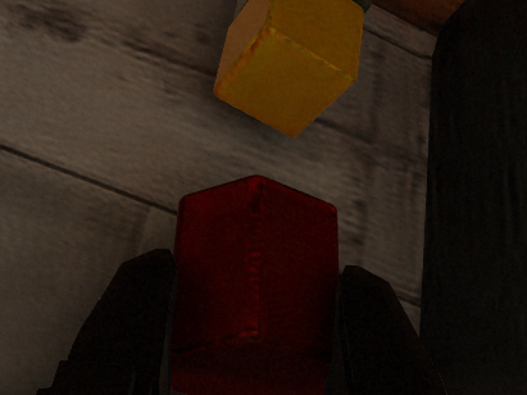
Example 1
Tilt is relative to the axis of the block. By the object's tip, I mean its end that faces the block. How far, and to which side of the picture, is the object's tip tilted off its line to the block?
6° to the left

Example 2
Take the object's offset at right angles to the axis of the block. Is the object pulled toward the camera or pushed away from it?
pushed
